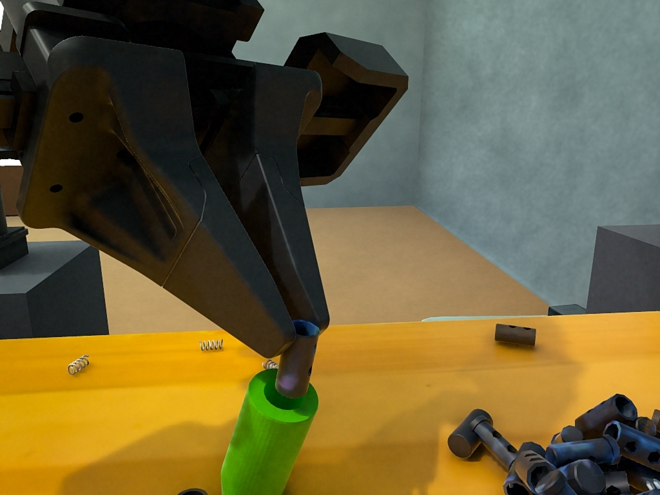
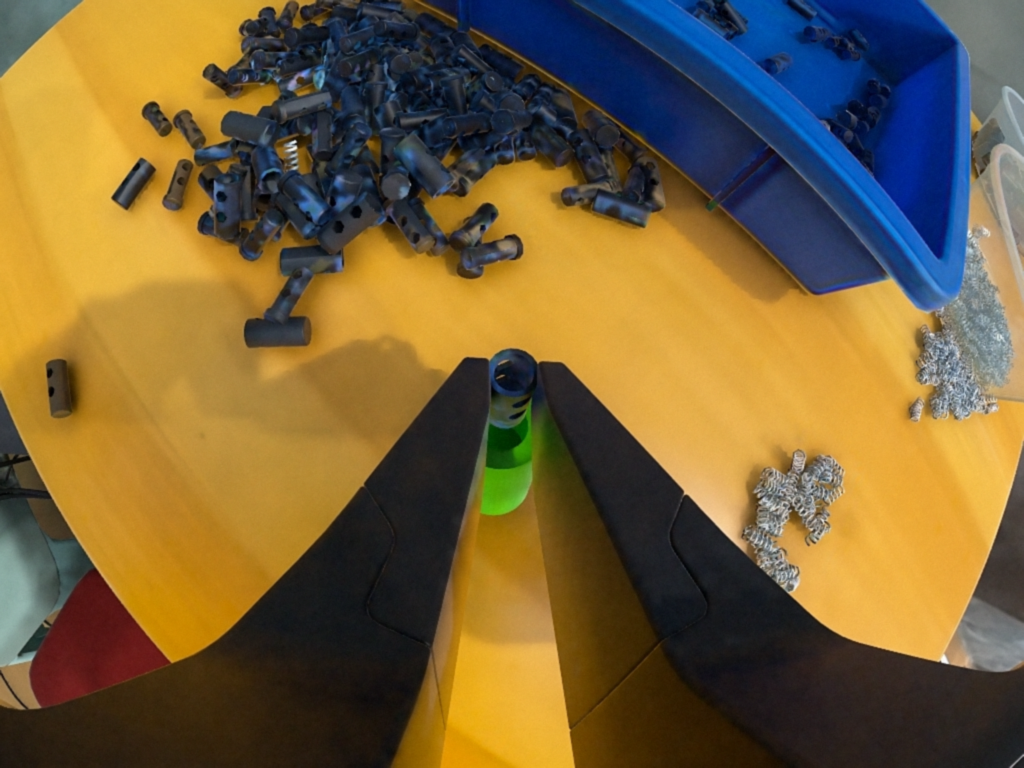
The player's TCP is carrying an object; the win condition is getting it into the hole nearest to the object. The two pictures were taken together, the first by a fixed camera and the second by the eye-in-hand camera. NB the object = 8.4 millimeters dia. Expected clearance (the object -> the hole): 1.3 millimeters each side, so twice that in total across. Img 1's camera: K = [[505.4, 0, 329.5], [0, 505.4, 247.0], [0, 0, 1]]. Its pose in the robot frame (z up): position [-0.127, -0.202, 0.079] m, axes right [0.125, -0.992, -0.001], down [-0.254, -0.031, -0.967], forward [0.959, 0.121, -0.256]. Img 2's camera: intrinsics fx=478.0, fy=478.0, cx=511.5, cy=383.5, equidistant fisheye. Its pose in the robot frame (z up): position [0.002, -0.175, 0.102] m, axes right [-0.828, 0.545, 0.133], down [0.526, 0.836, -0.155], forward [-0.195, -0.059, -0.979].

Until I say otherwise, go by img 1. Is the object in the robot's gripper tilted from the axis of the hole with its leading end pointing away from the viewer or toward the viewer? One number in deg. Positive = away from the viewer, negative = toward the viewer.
-5
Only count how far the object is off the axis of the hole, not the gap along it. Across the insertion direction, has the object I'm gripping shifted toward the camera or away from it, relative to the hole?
It has shifted toward the camera.
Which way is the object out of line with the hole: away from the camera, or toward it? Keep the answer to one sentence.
It is out of line toward the camera.
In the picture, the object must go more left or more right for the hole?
More left
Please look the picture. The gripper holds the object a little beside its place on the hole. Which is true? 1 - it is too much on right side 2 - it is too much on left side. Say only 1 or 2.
1
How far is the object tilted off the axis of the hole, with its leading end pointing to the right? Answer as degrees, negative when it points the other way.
+8
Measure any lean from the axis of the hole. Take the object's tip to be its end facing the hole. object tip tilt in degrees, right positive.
8
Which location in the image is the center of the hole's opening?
(284, 393)
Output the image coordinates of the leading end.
(291, 388)
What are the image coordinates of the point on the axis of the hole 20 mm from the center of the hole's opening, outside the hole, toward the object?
(305, 335)
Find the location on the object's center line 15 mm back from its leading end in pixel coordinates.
(300, 338)
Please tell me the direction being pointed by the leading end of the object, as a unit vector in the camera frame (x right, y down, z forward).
[-0.18, 0.92, 0.36]
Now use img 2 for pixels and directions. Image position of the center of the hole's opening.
(500, 424)
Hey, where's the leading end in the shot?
(504, 408)
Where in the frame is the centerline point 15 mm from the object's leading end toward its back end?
(511, 379)
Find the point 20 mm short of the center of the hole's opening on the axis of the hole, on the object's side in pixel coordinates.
(508, 371)
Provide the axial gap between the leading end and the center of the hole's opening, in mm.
3.8 mm
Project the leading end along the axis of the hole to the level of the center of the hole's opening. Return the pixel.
(503, 417)
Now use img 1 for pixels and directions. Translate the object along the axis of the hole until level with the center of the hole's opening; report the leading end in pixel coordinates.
(287, 399)
